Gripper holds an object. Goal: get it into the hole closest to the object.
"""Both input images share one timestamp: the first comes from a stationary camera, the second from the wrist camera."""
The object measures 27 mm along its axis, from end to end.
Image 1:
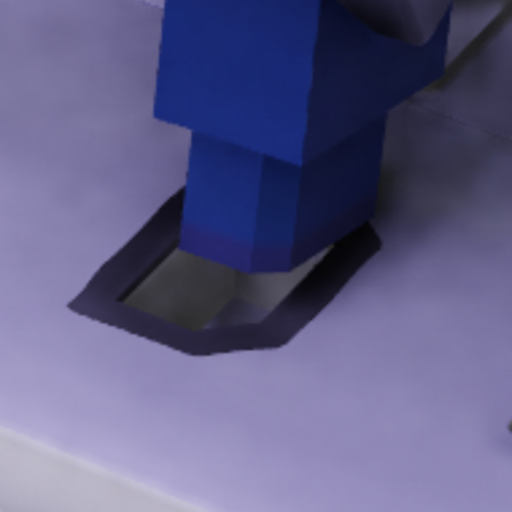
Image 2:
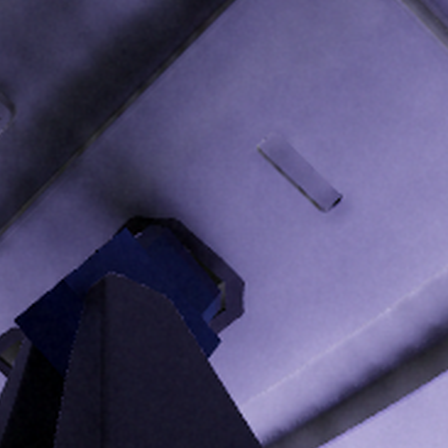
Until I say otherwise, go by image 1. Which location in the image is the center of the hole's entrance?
[239, 256]

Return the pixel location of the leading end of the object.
[283, 228]

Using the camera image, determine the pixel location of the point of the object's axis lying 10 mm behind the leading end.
[298, 100]

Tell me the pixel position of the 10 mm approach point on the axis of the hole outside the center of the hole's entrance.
[247, 144]

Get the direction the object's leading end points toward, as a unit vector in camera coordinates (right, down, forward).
[-0.09, 0.89, 0.45]

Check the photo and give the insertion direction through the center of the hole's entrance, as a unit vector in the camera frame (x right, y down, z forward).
[-0.05, 0.77, 0.63]

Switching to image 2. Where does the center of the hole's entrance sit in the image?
[176, 276]

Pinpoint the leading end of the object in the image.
[178, 272]

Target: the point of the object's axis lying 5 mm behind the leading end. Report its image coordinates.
[163, 287]

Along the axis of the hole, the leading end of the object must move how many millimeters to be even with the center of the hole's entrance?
3 mm

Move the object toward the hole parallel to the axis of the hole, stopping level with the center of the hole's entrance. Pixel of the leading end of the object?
[182, 261]

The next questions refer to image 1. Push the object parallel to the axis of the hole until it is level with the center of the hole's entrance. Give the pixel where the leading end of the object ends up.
[281, 260]

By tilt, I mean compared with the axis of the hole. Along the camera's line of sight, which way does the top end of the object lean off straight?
Away from the camera

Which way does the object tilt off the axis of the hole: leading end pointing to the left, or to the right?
Left

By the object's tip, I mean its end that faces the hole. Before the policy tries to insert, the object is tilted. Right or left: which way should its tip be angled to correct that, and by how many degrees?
Right, 2 degrees
